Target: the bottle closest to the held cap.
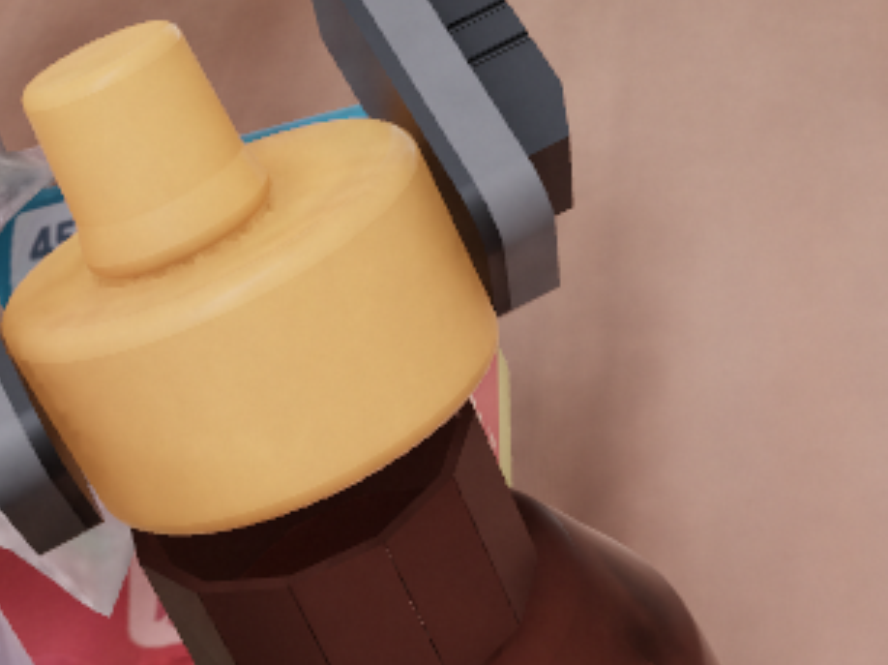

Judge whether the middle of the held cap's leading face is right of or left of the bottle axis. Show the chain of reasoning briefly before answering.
Lower end at (303, 416), bottle at (296, 459)
Gap along the axis ≈ 5.7 mm
Pushed straight on, it lands at (325, 462)
Its miss has a component of 24.9 px right
Scale that way ≈ 10.64 px/mm
Offset = 24.9 / 10.64 = 2.3 mm
Final answer: right
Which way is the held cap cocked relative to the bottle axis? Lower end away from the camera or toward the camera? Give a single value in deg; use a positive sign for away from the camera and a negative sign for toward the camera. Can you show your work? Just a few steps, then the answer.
Lower end at (303, 416)
30 mm back along its center line: (164, 131)
If it were straight, that would be at (175, 152)
The difference has a component of 30.3 px away from the camera
At about 4.94 px/mm, that's 30.3 / 4.94 = 6.1 mm
Its rear end leans asin(6.1 / 30) = 12° that way, so its lower end points toward the camera
Final answer: -12
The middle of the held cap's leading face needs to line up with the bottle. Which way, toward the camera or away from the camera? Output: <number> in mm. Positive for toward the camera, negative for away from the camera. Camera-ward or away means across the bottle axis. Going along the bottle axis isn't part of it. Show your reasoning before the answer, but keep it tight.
Lower end at (303, 416), bottle at (296, 459)
Gap along the axis ≈ 5.7 mm
Pushed straight on, it lands at (325, 462)
Its miss has a component of 15.7 px toward the camera
Scale that way ≈ 6.16 px/mm
Offset = 15.7 / 6.16 = 2.5 mm
Final answer: -2.5
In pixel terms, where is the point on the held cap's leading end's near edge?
(343, 496)
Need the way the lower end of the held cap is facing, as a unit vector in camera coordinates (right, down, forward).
[0.42, 0.87, 0.26]
